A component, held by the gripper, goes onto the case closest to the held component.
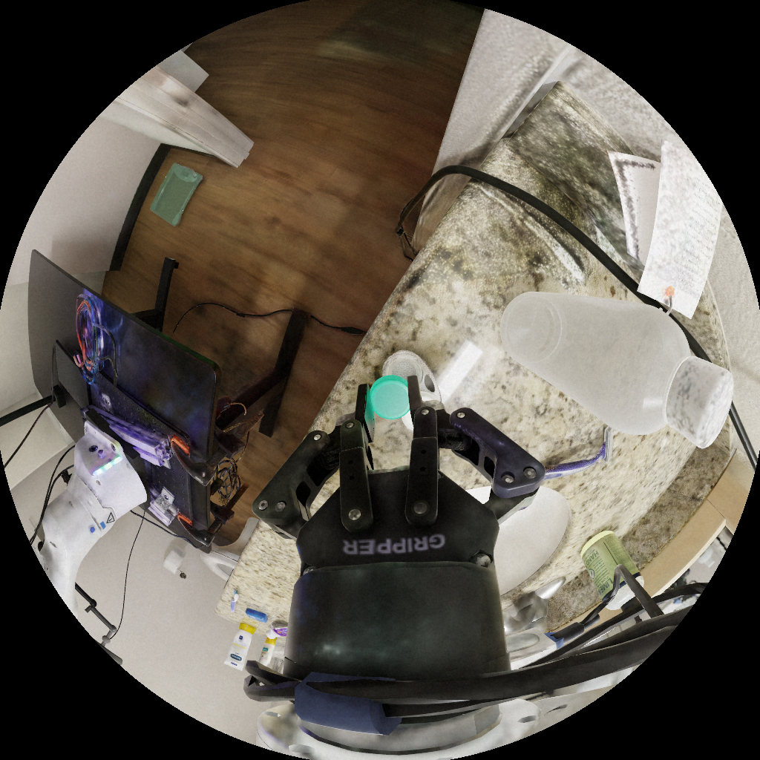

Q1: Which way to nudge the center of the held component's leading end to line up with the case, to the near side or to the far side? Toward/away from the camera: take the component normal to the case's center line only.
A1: Near side
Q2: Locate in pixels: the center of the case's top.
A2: [404, 374]
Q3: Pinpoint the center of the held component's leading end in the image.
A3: [391, 395]
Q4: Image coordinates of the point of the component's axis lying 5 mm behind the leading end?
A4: [391, 398]
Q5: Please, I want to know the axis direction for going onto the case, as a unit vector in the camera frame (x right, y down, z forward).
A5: [0.06, -0.32, 0.94]
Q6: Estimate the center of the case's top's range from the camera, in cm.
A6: 18.9 cm
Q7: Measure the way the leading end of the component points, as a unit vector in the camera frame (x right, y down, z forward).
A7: [0.06, -0.33, 0.94]
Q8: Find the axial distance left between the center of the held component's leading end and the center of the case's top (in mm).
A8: 4.6 mm
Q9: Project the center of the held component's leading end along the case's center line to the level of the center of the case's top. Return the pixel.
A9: [391, 393]
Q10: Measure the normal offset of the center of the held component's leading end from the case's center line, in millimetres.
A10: 16.7 mm
